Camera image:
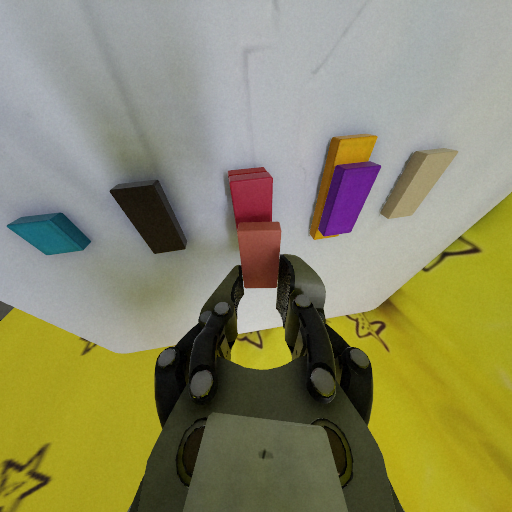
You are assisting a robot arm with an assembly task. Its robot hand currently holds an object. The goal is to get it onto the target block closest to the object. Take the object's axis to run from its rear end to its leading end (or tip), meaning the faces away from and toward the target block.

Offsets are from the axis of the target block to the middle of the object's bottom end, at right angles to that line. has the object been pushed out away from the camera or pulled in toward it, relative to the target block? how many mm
pushed out away from the camera, 24 mm
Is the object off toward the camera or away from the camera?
away from the camera
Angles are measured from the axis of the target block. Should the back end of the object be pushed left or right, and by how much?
Right, 9°
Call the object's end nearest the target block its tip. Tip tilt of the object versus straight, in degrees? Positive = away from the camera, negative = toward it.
+6°
